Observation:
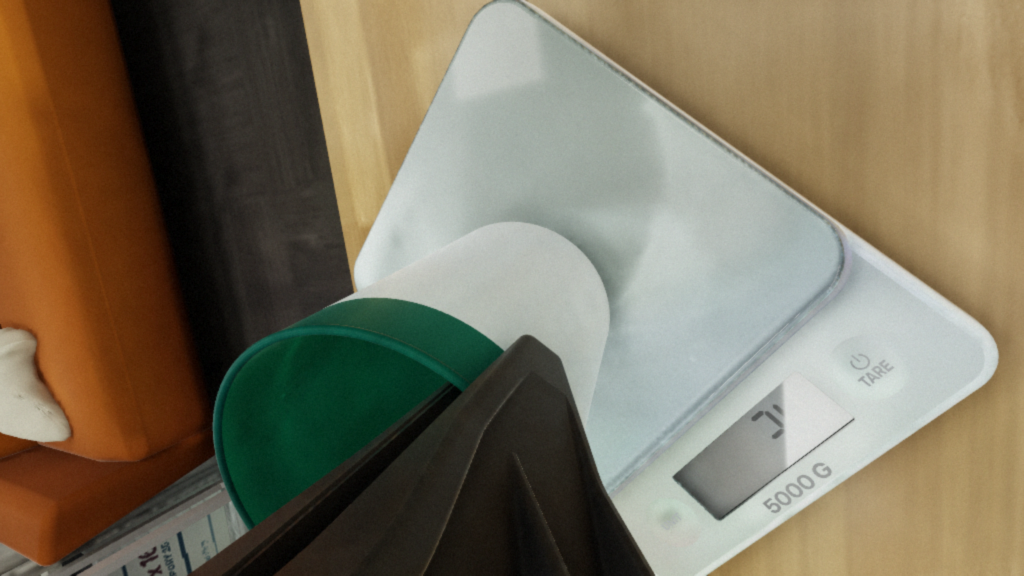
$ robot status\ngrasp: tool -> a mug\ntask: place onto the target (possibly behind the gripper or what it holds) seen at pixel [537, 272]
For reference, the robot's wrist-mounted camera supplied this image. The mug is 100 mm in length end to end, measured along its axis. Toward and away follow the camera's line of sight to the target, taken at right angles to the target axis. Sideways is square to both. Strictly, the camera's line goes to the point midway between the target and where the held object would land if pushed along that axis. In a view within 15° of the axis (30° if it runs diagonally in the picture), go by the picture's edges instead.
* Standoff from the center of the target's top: 14 mm
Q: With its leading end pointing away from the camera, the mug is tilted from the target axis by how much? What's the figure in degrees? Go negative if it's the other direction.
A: 6
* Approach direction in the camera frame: [0.48, -0.22, 0.85]
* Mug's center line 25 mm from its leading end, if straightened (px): (483, 327)
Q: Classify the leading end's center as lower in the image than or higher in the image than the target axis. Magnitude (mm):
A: 9 mm lower
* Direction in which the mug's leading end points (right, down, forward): [0.31, -0.34, 0.89]
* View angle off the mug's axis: 29°
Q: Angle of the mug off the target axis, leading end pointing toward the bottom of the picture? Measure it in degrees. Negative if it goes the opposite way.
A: -11
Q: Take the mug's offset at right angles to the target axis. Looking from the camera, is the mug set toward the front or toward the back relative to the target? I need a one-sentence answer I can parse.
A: It is set toward the back.
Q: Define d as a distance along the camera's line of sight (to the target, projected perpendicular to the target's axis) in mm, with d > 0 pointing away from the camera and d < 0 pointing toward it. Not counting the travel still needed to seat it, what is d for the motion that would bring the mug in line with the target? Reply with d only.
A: -5
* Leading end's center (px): (520, 308)
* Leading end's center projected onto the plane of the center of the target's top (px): (537, 299)
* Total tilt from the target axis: 12°
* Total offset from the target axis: 11 mm
